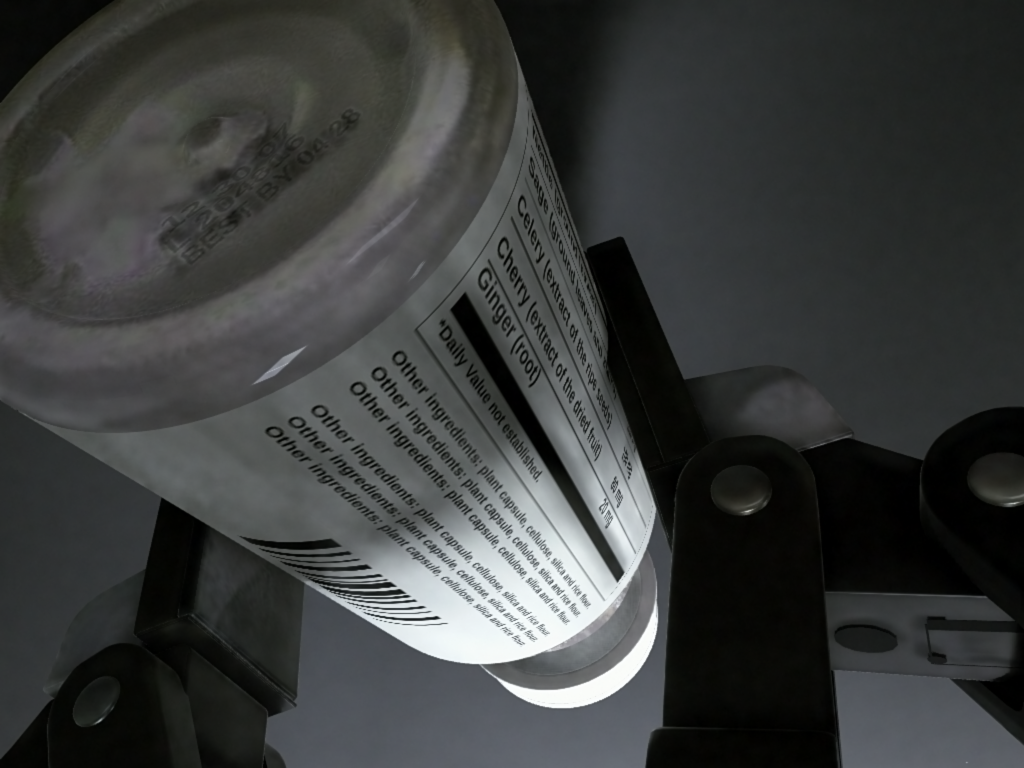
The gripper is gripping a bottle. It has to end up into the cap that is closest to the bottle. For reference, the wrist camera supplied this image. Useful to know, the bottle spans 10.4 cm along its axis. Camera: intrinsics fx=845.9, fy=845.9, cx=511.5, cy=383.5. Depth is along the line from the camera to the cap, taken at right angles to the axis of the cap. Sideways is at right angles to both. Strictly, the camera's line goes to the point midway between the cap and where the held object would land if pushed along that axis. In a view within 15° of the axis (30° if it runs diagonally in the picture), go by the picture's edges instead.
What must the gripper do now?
Swing the bottle's rear end 5 degrees right and 10 degrees away from the camera, pivoting on its leading end. Move the bottle 5.1 mm away from the camera. Then guide it straight in.
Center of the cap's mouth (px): (553, 589)
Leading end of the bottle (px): (538, 551)
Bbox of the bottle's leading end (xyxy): [445, 461, 636, 652]
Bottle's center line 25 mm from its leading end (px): (497, 499)
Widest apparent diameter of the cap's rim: 176 px
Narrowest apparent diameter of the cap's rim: 156 px
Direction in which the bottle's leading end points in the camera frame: [0.28, 0.48, 0.83]
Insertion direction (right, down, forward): [0.26, 0.64, 0.72]
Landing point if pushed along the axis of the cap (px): (564, 609)
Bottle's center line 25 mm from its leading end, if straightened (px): (501, 471)
